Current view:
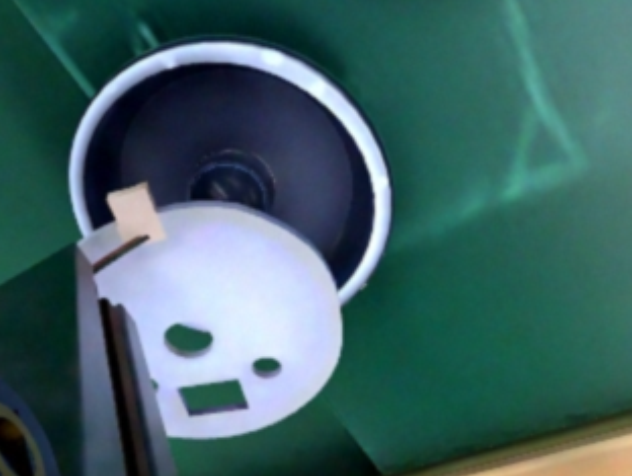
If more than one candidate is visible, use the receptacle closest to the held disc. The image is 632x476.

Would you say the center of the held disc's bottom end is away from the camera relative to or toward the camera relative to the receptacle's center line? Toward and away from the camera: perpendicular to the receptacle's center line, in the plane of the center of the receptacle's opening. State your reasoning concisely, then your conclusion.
Leading end at [183, 326], receptacle at [223, 210]
Gap along the axis ≈ 30.9 mm
Pushed straight in, it lands at [218, 235]
Its miss has a component of 25.0 px away from the camera
Scale that way ≈ 4.14 px/mm
Offset = 25.0 / 4.14 = 6.0 mm
Answer: away
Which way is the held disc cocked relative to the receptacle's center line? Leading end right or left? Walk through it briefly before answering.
Leading end at [183, 326]
20 mm back along its center line: [171, 413]
If it were straight, that would be at [153, 405]
The difference has a component of 20.0 px right
At about 6.36 px/mm, that's 20.0 / 6.36 = 3.1 mm
Its tail end leans asin(3.1 / 20) = 9° that way, so its leading end points left
Answer: left
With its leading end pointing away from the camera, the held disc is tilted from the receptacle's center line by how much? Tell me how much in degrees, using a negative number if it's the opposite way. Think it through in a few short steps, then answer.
Leading end at [183, 326]
20 mm back along its center line: [171, 413]
If it were straight, that would be at [153, 405]
The difference has a component of 2.1 px away from the camera
At about 4.27 px/mm, that's 2.1 / 4.27 = 0.5 mm
Its tail end leans asin(0.5 / 20) = 1° that way, so its leading end points toward the camera
Answer: -1
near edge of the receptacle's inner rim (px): [276, 73]
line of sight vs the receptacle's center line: 32 deg
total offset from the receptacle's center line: 6.1 mm
